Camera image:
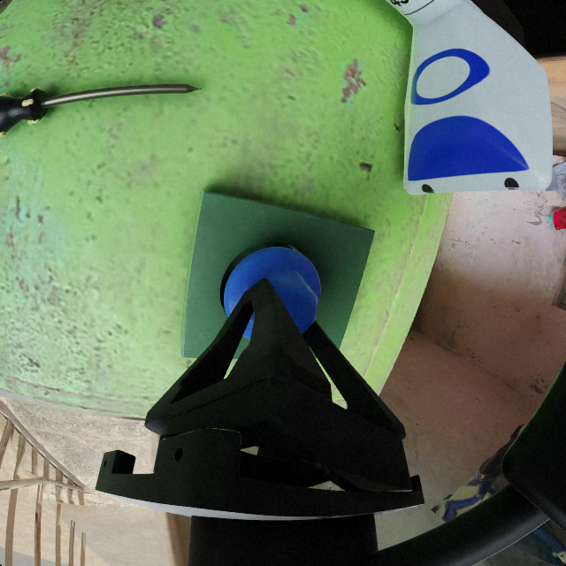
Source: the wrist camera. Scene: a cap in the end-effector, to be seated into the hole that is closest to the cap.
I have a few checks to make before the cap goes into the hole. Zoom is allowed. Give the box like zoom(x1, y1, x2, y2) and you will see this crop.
zoom(140, 180, 350, 390)
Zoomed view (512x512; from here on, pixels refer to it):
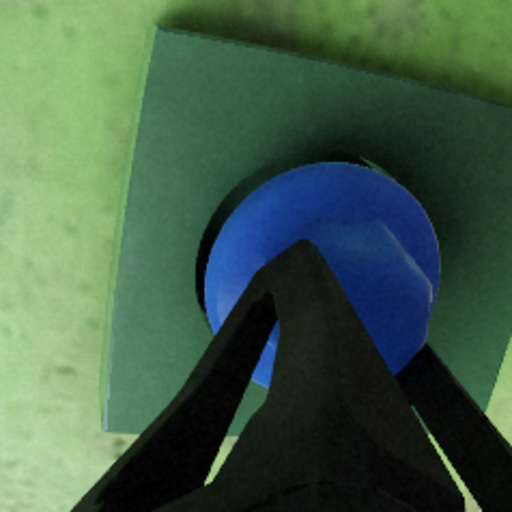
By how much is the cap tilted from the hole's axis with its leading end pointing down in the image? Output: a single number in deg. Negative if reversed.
1
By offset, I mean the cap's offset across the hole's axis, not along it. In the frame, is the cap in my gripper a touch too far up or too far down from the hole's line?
up
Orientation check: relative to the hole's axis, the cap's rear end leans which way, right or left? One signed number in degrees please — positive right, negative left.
-1
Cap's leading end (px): [325, 282]
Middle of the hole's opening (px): [315, 270]
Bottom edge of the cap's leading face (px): [327, 388]
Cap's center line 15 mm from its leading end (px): [348, 308]
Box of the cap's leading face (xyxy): [204, 161, 433, 389]
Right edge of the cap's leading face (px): [434, 267]
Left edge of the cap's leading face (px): [204, 299]
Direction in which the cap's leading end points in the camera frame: [-0.35, -0.31, 0.88]
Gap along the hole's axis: 12.8 mm
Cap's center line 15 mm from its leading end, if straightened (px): [349, 309]
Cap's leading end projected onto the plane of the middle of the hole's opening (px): [308, 263]
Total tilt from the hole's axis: 1 degree
